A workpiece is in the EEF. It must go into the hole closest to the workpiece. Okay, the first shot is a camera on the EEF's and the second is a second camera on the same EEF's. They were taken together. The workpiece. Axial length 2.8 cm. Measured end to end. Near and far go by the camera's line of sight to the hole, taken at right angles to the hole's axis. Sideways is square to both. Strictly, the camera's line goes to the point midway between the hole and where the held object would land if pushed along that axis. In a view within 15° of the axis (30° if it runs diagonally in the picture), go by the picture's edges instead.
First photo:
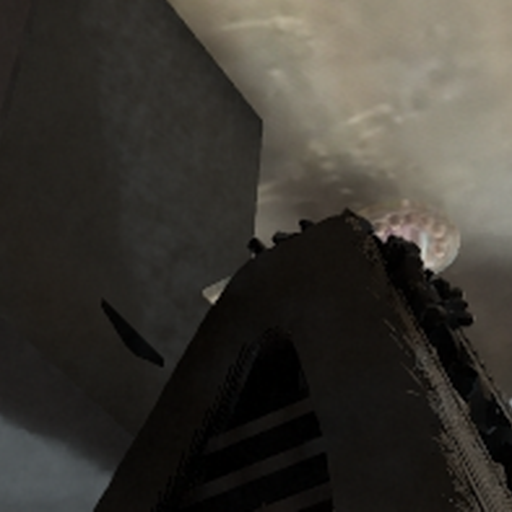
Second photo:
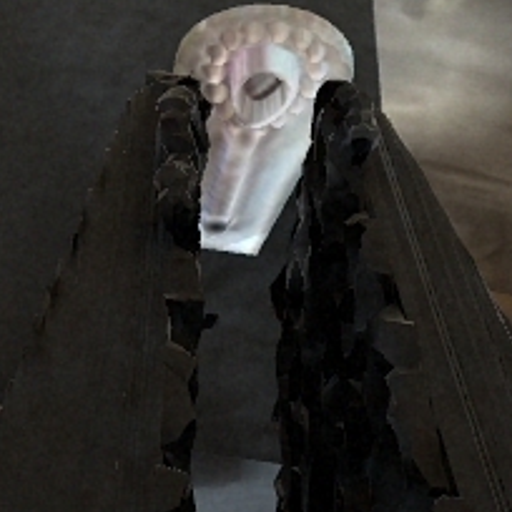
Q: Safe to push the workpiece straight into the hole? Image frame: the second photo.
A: No. Tilt the workpiece's back end 4.3 degrees to the right, pivoting on its leading end. Move the workpiece 1.4 mm to the left and 1.9 mm nearer to the camera. Then guide it straight in.
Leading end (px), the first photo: (226, 313)
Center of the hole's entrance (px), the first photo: (132, 339)
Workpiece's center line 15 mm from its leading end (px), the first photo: (343, 266)
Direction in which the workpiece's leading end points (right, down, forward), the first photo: [-0.84, 0.40, 0.38]
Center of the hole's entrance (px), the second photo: (148, 318)
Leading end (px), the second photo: (204, 244)
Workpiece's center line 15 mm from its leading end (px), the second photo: (242, 132)
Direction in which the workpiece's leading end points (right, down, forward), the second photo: [-0.16, 0.68, 0.71]
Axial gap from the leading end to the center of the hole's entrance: 10.7 mm
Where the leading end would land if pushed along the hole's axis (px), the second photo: (171, 308)
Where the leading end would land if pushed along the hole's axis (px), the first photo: (143, 339)
